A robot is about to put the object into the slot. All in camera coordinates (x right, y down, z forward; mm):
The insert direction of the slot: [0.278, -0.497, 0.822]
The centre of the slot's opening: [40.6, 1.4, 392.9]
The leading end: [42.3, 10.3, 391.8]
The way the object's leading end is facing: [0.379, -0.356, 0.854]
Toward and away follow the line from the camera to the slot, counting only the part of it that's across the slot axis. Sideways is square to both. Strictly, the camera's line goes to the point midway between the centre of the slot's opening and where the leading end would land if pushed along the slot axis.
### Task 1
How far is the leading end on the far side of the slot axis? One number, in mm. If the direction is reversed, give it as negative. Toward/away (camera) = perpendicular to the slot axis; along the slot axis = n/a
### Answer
6.1
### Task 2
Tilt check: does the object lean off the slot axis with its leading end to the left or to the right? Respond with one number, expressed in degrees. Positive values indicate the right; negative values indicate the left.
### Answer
8
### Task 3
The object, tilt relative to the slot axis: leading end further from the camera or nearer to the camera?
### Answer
further
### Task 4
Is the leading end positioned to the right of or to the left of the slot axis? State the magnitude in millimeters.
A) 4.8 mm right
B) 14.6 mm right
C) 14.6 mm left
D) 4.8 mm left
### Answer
A
